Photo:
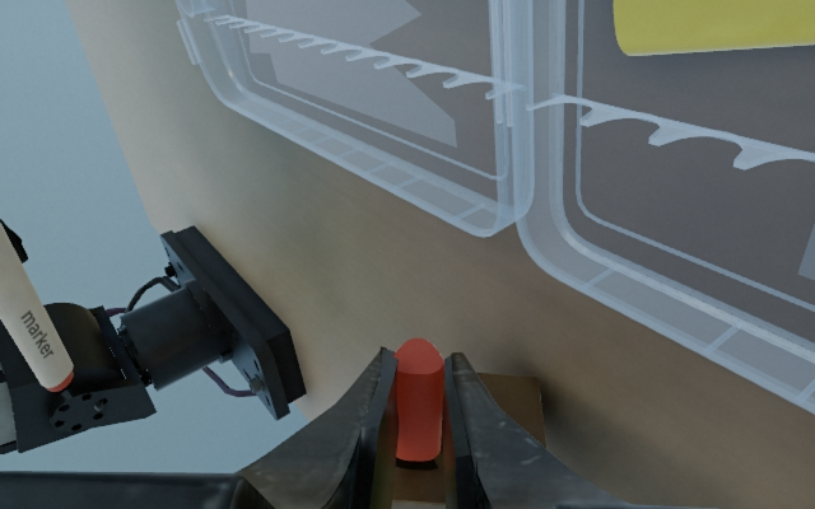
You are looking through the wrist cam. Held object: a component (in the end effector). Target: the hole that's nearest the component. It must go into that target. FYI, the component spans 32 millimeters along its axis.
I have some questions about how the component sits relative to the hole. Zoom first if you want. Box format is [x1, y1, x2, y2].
[290, 279, 520, 509]
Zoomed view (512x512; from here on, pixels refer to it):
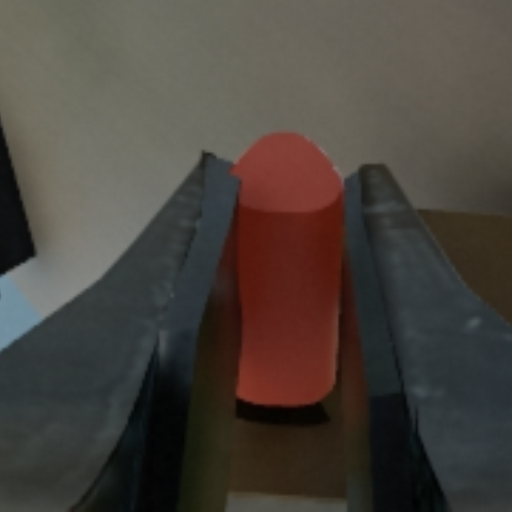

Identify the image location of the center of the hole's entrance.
[281, 360]

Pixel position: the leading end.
[280, 364]

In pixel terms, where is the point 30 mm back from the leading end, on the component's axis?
[284, 189]

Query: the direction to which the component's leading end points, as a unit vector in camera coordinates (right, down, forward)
[0.00, 0.79, 0.61]

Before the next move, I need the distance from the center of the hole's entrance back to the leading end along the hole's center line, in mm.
6.3 mm

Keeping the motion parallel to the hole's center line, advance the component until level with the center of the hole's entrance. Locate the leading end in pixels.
[275, 386]

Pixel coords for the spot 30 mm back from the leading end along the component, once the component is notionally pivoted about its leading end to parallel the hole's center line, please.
[309, 237]

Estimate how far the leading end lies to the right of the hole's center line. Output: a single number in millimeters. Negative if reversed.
0.0

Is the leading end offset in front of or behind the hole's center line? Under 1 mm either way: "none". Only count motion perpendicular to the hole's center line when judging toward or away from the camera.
In front

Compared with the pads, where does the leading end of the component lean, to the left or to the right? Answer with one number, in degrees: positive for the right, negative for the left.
0

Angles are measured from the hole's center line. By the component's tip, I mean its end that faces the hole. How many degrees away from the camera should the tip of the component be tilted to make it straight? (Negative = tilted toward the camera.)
10°

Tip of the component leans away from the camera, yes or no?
No

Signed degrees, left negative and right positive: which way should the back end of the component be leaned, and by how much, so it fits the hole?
+7°

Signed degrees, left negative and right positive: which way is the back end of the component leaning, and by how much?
-7°
